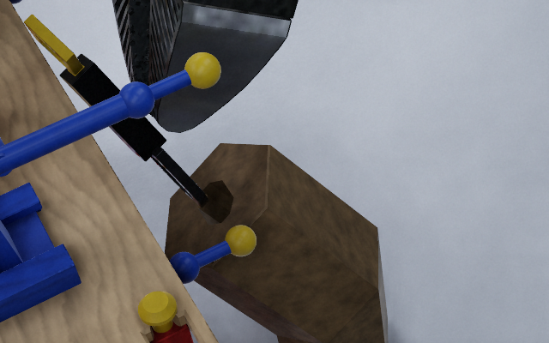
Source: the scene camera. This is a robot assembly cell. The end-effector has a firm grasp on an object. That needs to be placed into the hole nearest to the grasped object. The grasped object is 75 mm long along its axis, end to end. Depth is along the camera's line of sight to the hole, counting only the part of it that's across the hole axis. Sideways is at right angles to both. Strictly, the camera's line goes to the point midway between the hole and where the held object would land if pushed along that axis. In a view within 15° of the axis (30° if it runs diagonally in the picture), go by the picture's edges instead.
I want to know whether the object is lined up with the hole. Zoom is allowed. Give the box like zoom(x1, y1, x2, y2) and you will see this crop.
zoom(50, 90, 260, 300)
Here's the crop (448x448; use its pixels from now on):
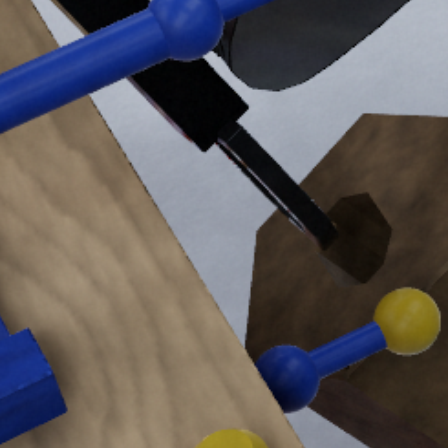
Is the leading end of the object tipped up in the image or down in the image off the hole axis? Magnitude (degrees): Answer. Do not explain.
down, 9°
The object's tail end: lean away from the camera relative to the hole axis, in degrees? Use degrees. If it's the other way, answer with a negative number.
-1
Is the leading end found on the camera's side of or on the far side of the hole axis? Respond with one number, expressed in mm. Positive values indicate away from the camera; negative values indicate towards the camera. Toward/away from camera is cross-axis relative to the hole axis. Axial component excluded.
-1.3
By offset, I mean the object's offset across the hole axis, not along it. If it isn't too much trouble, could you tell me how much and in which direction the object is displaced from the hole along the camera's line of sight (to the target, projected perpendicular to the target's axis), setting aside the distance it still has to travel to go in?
1.3 mm toward the camera
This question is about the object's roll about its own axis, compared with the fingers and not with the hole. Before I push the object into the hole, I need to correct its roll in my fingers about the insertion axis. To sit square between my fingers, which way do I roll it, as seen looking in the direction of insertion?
Clockwise
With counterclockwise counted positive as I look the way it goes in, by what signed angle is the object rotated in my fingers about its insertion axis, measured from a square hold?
11°
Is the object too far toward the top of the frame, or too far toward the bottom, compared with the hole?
Too far toward the bottom
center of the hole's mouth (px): (353,239)
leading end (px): (331,243)
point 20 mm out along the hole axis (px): (244,162)
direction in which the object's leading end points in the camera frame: [0.55, 0.62, 0.57]
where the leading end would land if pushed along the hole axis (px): (348,255)
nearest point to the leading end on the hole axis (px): (336,227)
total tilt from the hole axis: 9°
